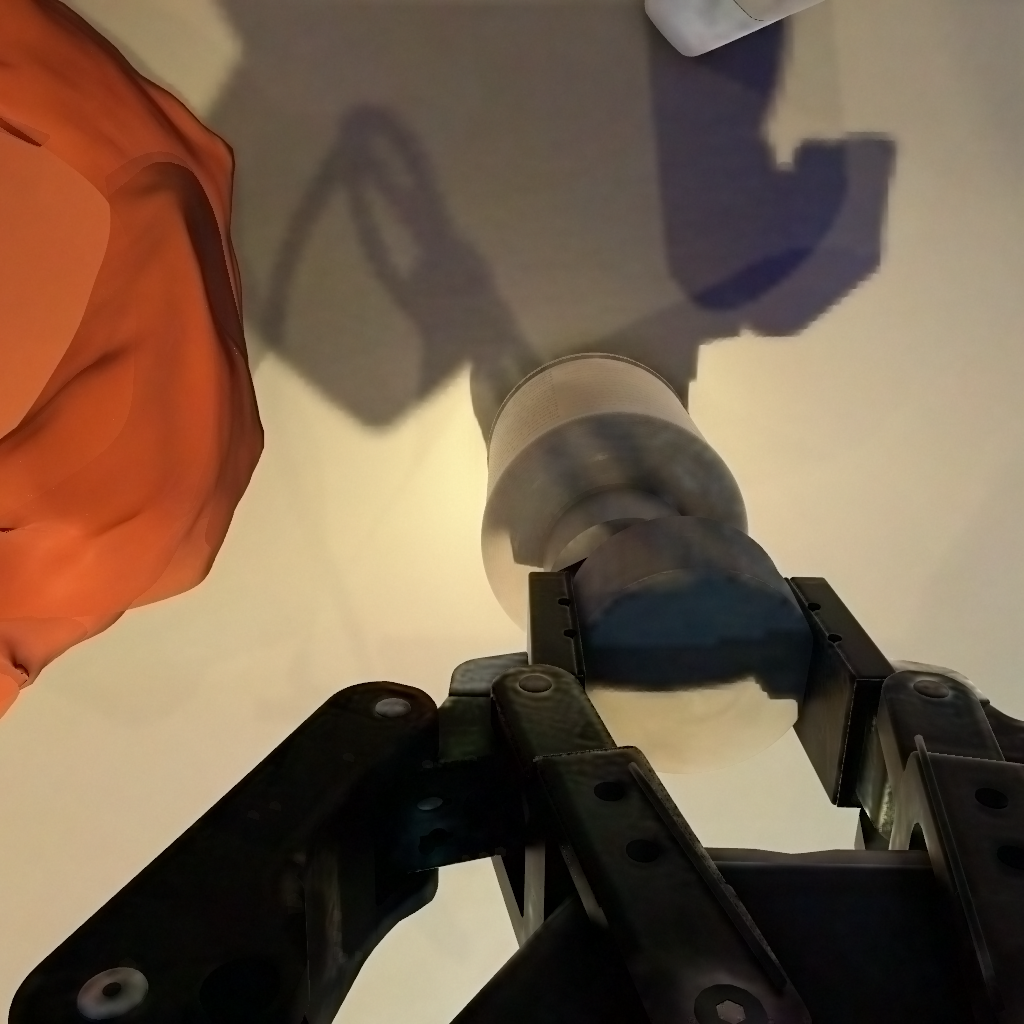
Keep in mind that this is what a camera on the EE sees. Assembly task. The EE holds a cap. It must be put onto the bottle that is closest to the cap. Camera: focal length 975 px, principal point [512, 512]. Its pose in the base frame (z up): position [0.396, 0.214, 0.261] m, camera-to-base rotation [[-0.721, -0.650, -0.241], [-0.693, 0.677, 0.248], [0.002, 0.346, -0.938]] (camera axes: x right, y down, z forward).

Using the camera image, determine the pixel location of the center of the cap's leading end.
[674, 613]
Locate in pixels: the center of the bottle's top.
[628, 595]
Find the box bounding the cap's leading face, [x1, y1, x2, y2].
[564, 515, 784, 702]
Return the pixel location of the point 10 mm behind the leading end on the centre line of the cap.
[682, 646]
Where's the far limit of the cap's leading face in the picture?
[700, 698]
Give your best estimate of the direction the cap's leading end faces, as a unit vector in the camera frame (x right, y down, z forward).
[0.01, -0.44, 0.90]
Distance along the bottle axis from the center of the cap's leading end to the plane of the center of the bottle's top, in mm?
13 mm
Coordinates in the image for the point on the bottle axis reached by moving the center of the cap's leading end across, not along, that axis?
[636, 626]
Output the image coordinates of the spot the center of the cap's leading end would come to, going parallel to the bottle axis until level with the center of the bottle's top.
[663, 583]
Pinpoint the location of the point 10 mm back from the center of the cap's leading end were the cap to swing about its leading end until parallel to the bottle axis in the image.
[683, 640]
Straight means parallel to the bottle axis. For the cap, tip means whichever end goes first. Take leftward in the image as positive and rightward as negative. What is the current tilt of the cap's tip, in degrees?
-2°
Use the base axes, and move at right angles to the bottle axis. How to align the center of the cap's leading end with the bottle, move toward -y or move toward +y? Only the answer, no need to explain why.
+y
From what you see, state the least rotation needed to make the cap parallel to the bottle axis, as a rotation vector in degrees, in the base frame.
[5, 4, 0]
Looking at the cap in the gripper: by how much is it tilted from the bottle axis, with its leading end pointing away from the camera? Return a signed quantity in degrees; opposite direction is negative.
-5
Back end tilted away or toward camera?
away
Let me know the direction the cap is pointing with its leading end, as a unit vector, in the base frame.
[0.07, -0.08, -0.99]
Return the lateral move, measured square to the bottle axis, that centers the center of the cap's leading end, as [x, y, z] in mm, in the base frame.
[3.0, 6.2, 0.0]
